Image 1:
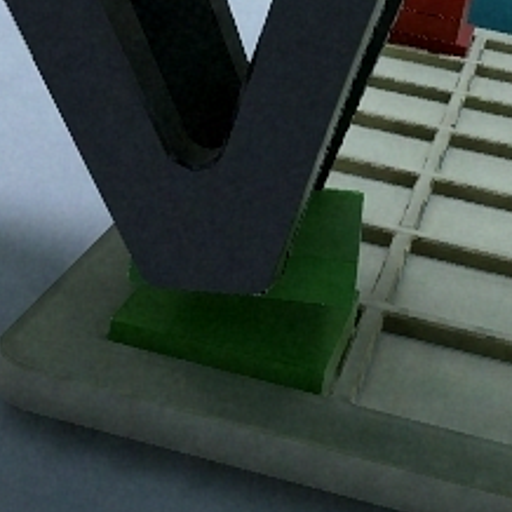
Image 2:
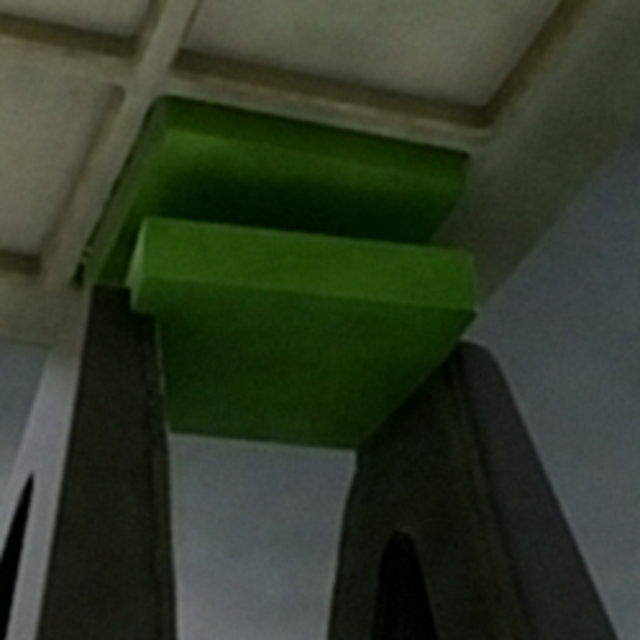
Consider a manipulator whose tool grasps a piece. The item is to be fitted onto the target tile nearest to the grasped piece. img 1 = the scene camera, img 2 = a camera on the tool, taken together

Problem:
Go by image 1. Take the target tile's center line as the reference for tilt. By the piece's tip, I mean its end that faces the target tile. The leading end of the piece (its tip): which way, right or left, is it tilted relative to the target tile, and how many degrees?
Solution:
Right, 4.5°

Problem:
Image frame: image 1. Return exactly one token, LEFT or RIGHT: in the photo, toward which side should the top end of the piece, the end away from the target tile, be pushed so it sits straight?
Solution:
RIGHT

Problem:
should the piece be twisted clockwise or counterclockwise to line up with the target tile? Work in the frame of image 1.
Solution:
clockwise

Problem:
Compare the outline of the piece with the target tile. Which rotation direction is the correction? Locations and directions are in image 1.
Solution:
Clockwise
